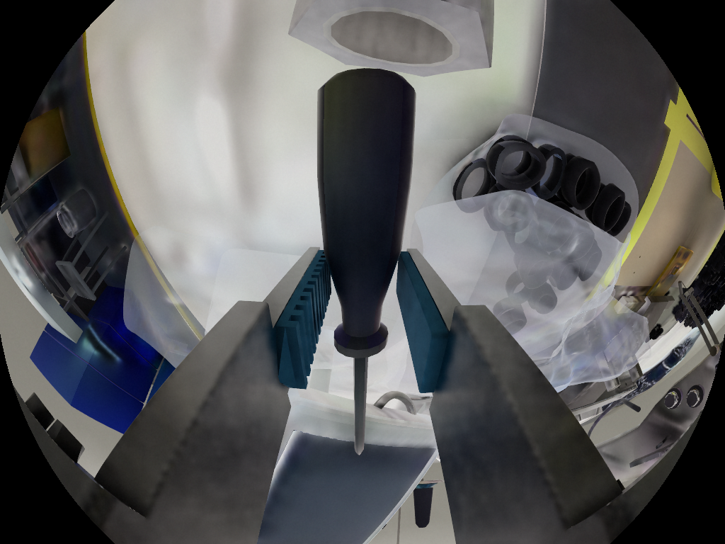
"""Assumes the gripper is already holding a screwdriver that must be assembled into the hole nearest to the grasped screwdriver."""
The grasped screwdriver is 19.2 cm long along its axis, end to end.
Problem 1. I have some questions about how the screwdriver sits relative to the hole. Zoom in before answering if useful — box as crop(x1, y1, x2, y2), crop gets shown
crop(190, 0, 620, 430)
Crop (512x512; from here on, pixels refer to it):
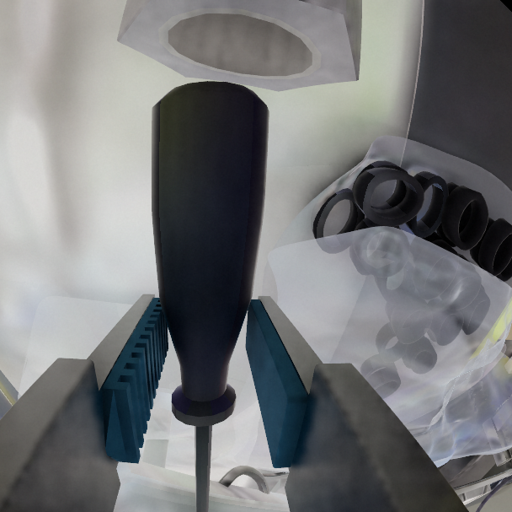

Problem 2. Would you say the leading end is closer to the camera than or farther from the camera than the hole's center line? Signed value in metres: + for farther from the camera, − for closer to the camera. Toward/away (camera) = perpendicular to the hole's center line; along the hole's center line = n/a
0.0061

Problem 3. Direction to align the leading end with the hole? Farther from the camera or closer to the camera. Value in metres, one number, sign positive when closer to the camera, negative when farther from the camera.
0.0061

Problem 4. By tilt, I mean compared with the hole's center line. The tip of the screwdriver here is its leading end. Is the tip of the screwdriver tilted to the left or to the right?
The tip is tilted to the left.

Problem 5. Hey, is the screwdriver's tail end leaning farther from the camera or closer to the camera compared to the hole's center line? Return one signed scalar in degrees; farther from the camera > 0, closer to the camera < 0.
-1

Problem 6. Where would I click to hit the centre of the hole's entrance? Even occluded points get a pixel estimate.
(241, 49)

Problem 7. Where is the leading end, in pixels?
(213, 93)

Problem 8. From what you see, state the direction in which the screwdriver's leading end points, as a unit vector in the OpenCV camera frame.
[0.02, -0.91, -0.41]

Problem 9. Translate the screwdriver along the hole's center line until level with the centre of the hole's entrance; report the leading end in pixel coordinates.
(219, 56)

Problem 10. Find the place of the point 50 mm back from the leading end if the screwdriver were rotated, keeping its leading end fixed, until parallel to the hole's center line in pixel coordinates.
(187, 283)
